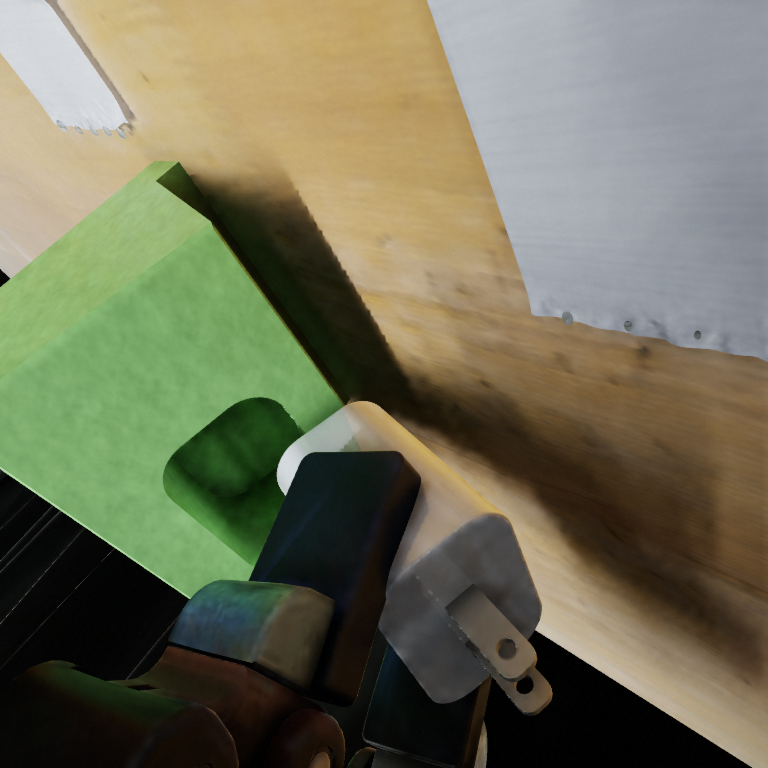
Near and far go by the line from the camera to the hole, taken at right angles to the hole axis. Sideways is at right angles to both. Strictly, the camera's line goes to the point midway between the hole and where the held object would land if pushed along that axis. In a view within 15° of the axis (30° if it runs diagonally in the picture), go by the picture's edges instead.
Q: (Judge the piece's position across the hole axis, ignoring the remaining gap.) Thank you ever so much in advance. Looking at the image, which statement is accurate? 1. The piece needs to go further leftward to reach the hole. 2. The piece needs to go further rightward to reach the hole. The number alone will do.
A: 1
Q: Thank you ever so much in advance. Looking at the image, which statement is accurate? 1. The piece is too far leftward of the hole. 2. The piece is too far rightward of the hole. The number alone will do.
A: 2
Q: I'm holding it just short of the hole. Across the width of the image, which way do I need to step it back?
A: To the left.
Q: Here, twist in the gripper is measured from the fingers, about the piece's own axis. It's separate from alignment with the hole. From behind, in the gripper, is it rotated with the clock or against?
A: with
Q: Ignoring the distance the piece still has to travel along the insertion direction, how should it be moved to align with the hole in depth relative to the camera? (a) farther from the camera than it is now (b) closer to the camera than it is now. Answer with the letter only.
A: b
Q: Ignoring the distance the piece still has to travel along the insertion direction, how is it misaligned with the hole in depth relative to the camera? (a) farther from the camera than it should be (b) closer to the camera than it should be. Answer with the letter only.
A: a
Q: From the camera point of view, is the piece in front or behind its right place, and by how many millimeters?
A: Behind, 13.1 mm
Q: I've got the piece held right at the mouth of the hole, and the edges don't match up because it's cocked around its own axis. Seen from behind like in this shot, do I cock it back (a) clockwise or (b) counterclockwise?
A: b
